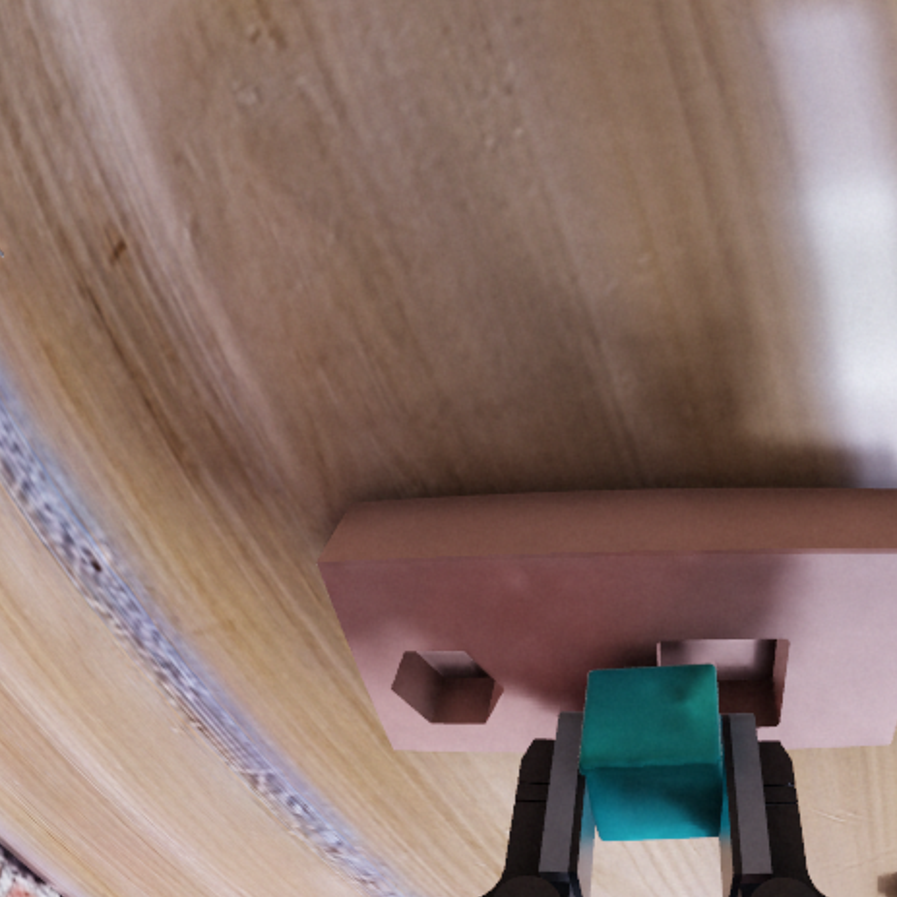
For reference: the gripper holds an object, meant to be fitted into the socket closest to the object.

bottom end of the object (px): (657, 707)
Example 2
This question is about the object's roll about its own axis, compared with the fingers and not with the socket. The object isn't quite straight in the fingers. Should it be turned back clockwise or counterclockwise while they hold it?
It should be turned back clockwise, 5 degrees.
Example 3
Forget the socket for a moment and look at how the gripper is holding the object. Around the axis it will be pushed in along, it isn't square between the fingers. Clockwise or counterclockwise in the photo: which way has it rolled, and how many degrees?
counterclockwise, 5 degrees
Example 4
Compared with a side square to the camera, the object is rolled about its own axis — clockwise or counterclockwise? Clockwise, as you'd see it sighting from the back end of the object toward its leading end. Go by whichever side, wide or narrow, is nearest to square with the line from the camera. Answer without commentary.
counterclockwise
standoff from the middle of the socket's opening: 4.0 mm
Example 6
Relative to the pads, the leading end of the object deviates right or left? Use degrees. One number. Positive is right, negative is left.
0
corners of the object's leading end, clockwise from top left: (587, 667), (715, 659), (720, 743), (605, 749)
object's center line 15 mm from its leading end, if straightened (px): (656, 762)
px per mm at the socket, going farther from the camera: 3.2
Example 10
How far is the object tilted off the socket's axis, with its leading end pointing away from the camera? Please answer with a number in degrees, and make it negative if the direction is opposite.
0
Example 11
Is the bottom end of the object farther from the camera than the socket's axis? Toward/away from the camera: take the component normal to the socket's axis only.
yes
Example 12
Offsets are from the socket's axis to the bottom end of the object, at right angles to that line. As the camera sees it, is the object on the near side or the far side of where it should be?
the far side
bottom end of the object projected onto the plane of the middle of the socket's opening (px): (657, 694)
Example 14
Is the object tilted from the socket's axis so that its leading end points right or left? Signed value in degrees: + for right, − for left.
0
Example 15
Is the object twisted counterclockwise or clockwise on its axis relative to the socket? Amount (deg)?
3 deg counterclockwise
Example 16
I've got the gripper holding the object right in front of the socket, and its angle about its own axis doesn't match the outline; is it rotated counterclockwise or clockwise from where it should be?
It's rotated 3° counterclockwise from where it should be.
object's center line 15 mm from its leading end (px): (656, 762)
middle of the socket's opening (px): (722, 686)
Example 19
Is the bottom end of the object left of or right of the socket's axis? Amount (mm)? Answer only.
14.2 mm left
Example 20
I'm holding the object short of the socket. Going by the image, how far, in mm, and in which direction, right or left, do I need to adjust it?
14.2 mm, right
